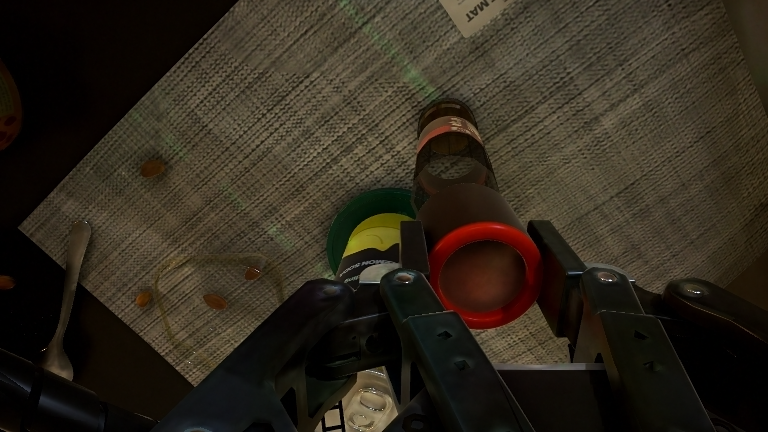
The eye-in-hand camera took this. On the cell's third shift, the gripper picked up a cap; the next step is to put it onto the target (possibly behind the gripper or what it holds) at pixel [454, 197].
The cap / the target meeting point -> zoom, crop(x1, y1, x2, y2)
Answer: crop(330, 90, 570, 330)
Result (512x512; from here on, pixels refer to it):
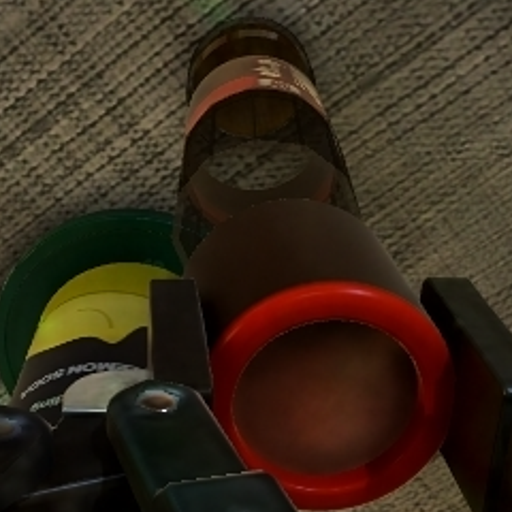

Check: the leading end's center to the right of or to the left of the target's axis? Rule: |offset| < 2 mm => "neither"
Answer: right

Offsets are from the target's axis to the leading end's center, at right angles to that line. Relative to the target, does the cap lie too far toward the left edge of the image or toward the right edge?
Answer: It lies too far toward the right edge.

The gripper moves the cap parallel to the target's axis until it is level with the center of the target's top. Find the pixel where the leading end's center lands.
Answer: (285,292)

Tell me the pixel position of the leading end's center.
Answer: (286,302)

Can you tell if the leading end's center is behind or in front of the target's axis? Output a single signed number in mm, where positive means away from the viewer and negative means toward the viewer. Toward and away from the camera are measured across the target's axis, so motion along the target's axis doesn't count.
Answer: 12.4

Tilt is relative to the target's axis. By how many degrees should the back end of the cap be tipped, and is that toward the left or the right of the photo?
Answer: 5°, toward the left.

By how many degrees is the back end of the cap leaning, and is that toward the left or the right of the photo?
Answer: 5°, toward the right.

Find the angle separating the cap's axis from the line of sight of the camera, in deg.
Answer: 26°

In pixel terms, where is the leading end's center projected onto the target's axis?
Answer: (265,238)

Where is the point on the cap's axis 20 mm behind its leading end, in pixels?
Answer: (303,355)

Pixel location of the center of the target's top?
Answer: (264,230)

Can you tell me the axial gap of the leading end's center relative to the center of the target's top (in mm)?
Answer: 4.0 mm

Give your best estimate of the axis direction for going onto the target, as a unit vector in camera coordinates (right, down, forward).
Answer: [0.10, -0.41, 0.91]
